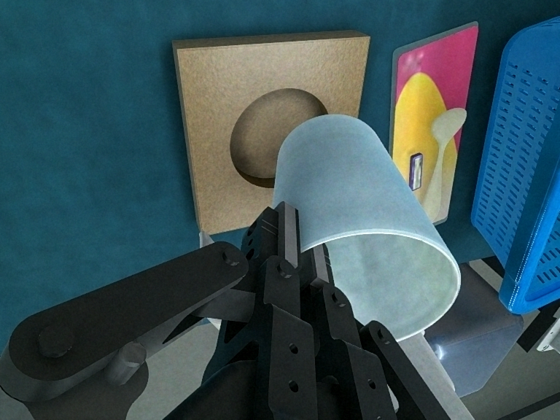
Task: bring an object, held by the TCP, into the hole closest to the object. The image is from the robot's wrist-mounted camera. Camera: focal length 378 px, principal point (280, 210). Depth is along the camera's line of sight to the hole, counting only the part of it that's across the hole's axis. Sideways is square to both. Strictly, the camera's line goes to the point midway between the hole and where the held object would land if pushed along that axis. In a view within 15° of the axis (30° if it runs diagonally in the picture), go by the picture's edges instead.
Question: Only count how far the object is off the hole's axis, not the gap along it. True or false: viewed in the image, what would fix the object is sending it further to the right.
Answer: False
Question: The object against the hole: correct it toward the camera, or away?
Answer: toward the camera
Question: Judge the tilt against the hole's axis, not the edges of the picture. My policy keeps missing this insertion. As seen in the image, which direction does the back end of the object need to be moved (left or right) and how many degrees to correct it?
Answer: Right, 18 degrees
